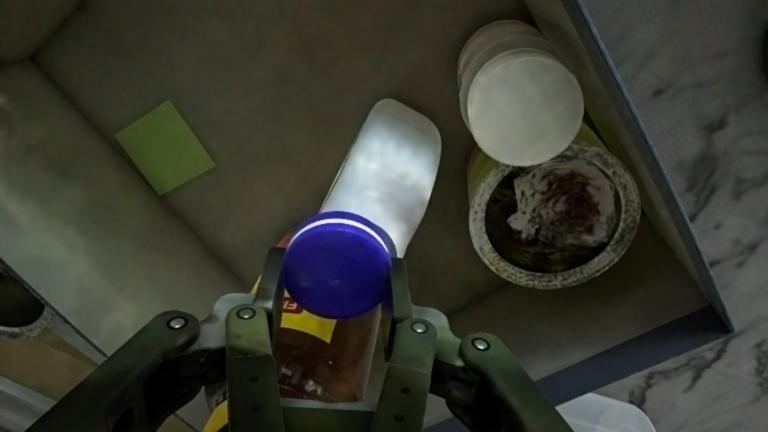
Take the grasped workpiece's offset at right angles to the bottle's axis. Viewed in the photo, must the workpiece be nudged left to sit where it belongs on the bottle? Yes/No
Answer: No

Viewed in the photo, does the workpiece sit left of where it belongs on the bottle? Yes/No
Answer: Yes

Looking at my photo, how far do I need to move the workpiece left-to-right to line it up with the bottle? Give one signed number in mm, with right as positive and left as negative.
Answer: +6 mm

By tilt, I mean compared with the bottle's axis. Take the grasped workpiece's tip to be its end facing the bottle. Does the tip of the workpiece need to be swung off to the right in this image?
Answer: Yes.

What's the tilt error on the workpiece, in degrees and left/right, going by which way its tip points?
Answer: 6.7° left
